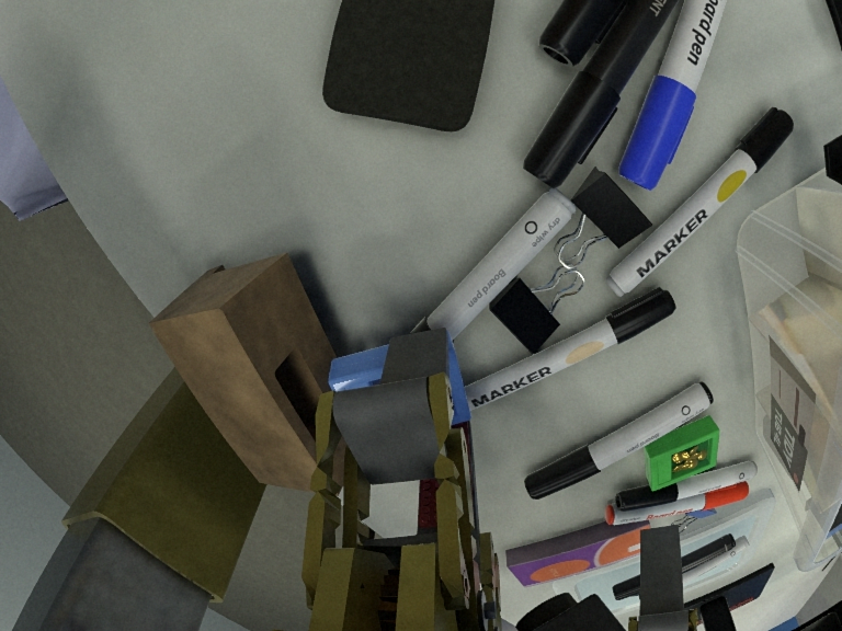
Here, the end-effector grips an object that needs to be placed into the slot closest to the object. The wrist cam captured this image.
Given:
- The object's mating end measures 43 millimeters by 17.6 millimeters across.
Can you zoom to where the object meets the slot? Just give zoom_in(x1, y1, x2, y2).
zoom_in(190, 250, 510, 570)
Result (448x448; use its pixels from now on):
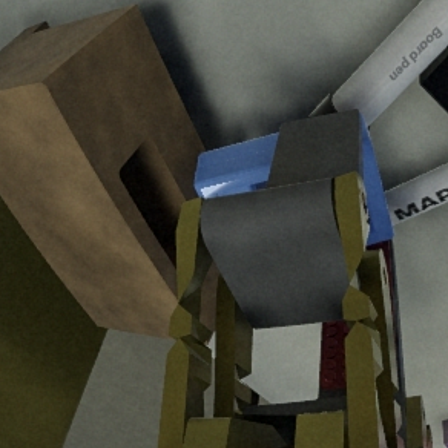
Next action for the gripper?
Tilt the object's rear end 13 degrees down in the image and 19 degrees towards the camera, pivoting on its leading end. Turn it 3 degrees clockwise, as seen from its rear end. Move the object 2.2 mm up in the image and 18.6 mm towards the camera. Then guide it straight in.
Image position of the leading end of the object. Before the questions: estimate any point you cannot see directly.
(218, 217)
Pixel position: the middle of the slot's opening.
(166, 210)
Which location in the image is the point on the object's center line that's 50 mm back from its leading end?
(367, 179)
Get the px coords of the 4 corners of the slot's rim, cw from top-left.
(149, 133), (208, 240), (183, 281), (116, 173)
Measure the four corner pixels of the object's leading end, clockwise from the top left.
(195, 151), (240, 243), (239, 278), (191, 185)
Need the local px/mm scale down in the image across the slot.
3.2
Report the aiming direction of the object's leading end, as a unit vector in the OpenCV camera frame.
[-0.96, 0.26, 0.03]
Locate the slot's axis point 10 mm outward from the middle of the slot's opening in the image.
(192, 210)
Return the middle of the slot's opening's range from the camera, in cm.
18.1 cm
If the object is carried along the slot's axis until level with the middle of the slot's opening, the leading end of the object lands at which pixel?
(202, 217)
